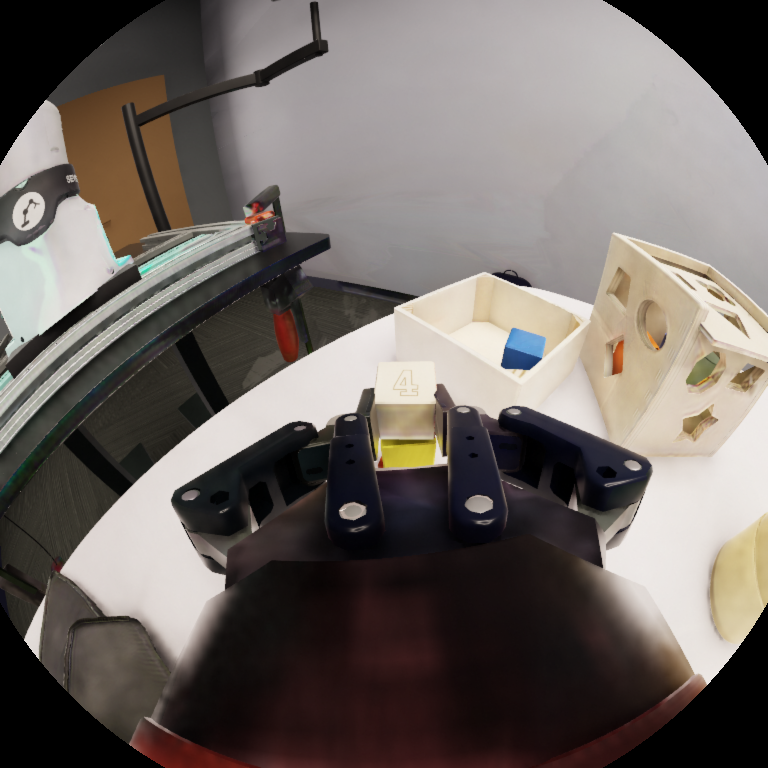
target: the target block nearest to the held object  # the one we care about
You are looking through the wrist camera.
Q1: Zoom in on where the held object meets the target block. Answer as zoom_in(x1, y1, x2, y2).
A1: zoom_in(350, 340, 480, 470)
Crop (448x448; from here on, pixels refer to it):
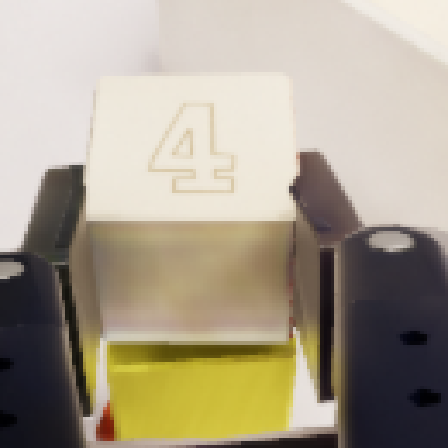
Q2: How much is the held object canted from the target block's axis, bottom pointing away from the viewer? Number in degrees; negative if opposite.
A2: 1
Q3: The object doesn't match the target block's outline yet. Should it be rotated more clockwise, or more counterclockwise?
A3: It should be rotated more counterclockwise.
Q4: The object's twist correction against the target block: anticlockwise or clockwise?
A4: The twist correction is anticlockwise.
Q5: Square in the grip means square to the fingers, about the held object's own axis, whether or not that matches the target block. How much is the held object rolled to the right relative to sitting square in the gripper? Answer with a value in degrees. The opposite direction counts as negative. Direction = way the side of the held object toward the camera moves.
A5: -5
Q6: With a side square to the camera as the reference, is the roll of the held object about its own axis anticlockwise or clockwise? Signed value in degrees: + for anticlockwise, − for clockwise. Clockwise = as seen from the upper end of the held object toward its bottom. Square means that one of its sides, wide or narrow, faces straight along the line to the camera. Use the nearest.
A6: -3
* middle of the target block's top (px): (195, 288)
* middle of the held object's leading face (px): (198, 270)
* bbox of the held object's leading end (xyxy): [98, 201, 294, 345]
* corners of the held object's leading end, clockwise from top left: (113, 202), (286, 201), (294, 345), (98, 345)
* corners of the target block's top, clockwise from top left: (101, 226), (275, 213), (300, 356), (104, 370)
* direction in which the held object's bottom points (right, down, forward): [0.09, 0.72, 0.69]
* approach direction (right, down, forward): [0.07, 0.73, 0.68]
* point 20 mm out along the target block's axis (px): (193, 202)
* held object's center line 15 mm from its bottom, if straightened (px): (196, 204)
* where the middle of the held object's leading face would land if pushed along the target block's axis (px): (198, 289)
